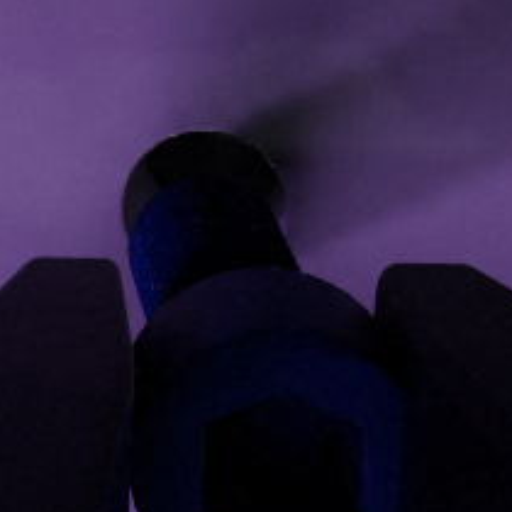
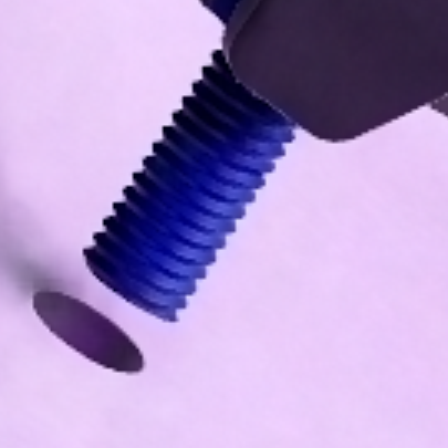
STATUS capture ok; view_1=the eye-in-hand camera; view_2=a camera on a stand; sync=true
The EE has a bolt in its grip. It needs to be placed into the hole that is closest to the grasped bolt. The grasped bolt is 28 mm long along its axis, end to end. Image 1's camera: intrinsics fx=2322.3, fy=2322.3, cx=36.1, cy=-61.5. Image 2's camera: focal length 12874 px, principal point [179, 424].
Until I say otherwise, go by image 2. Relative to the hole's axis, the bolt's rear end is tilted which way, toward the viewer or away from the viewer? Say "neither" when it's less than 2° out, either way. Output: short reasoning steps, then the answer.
If it were straight, the bolt would be seen about 70° from end-on
It's seen about 77° from end-on
Its rear end leans 77 - 70 = 7° away from the viewer, so its leading end points toward the viewer
Answer: away
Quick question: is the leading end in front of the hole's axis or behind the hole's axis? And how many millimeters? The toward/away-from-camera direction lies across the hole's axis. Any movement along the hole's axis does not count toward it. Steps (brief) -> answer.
Image 2: leading end at [128, 289], hole at [88, 330]
Image 1: leading end at [204, 245], hole at [204, 210]
Let g be the gap along the axis, d the offset away from image 2's camera, and s the offset to the right in image 2
s ≈ 0.6 mm
In image 2 it looks 3.9 mm out along the axis: 0.94 g + 0.35 d = 3.9
In image 1 it looks 0.3 mm across the axis (right is positive): 0.98 d - 0.19 s = 0.3
Solving: g = 4.0 mm, d = 0.4 mm
Answer: behind, 0.4 mm
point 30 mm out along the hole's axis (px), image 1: [169, 410]
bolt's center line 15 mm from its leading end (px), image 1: [228, 352]
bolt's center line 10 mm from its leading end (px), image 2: [205, 172]
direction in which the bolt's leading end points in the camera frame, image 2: [-0.54, 0.81, 0.22]
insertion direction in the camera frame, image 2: [-0.53, 0.77, 0.35]
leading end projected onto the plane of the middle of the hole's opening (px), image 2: [97, 333]
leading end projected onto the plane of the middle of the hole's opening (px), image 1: [207, 223]
